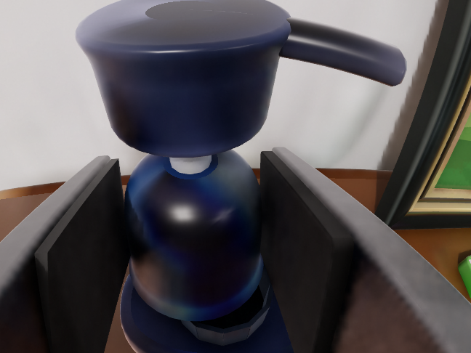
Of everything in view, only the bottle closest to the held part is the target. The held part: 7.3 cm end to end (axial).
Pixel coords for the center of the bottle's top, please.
(222, 282)
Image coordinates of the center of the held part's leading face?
(195, 258)
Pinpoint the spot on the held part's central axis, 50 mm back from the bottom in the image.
(188, 120)
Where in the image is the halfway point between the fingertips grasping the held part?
(193, 202)
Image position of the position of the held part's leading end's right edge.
(263, 255)
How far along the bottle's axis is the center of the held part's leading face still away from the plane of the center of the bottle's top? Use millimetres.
3 mm
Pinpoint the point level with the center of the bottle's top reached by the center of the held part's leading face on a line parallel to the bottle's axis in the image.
(196, 262)
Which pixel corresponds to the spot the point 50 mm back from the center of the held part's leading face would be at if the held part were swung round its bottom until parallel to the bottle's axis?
(181, 135)
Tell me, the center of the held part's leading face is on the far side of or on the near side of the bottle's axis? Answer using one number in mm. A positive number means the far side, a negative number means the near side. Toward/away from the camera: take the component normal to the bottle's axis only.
7
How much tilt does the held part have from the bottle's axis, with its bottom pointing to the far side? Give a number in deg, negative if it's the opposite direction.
-5
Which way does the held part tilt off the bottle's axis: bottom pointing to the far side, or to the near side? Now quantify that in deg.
near side, 5°
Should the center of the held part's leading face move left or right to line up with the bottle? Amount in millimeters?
right, 8 mm
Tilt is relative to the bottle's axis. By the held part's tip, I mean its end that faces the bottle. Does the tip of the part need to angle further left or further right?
Further right
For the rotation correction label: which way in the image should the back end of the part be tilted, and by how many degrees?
Left, 2°
